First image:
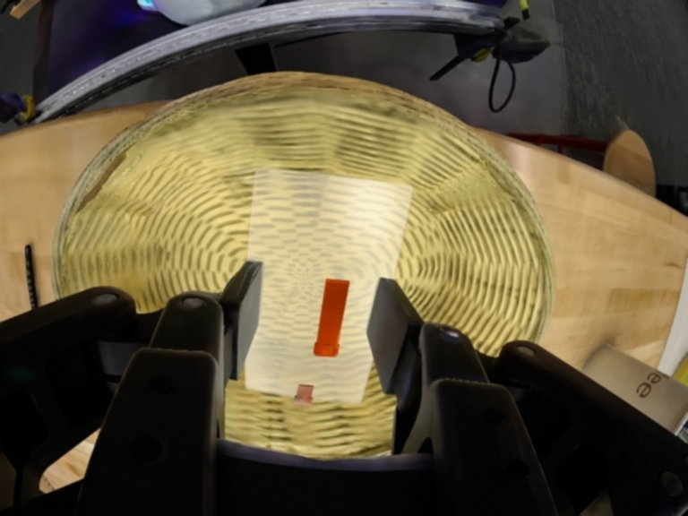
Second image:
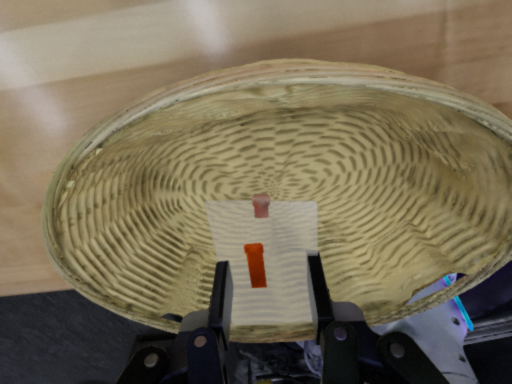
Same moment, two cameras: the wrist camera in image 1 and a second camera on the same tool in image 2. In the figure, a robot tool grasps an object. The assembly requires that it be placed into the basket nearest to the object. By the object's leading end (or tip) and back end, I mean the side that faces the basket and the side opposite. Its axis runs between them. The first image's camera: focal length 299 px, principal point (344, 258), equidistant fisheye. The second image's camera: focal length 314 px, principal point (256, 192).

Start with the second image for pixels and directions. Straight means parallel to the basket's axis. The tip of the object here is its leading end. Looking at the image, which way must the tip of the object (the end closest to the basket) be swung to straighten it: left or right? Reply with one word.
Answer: left
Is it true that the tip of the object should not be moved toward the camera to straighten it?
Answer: No
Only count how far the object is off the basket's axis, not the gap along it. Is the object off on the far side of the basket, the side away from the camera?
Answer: Yes
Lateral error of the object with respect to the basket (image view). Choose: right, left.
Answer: Left
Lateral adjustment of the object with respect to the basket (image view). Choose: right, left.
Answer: Right
